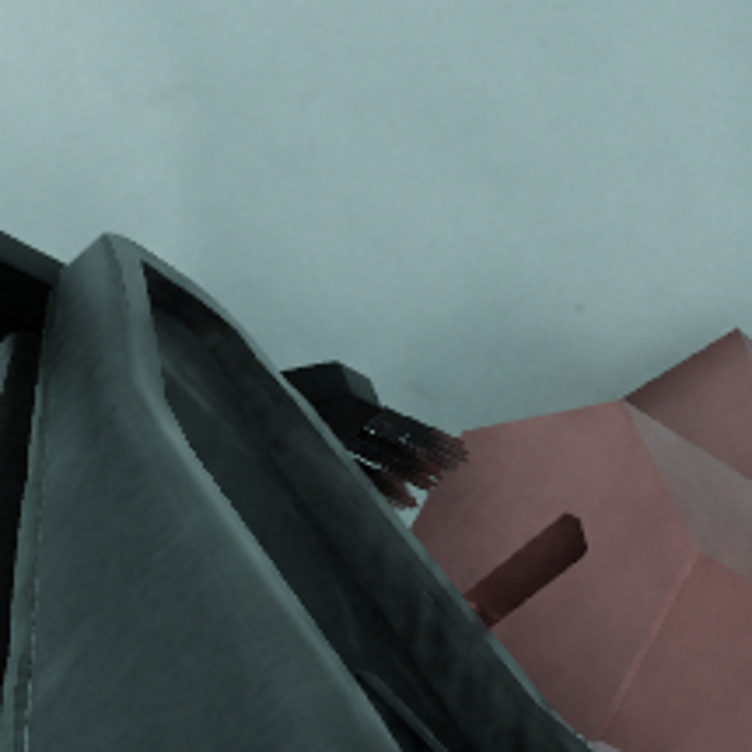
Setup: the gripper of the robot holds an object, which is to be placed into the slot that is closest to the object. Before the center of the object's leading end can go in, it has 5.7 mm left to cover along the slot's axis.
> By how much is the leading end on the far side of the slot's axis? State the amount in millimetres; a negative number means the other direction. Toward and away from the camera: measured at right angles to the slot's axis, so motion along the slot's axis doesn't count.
8.7
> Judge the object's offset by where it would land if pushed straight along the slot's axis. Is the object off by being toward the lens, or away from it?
Away from the lens, 8.7 mm.
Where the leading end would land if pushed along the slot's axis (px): [465, 512]
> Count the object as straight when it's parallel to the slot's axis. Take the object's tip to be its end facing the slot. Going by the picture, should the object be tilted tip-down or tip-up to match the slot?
tip-down
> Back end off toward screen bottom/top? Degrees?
Toward screen bottom, 2°
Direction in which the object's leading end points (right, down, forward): [0.65, 0.37, 0.67]
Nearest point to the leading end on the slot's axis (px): [480, 551]
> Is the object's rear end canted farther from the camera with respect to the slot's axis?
No
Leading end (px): [422, 489]
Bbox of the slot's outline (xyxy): [456, 506, 592, 642]
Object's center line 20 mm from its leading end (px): [258, 410]
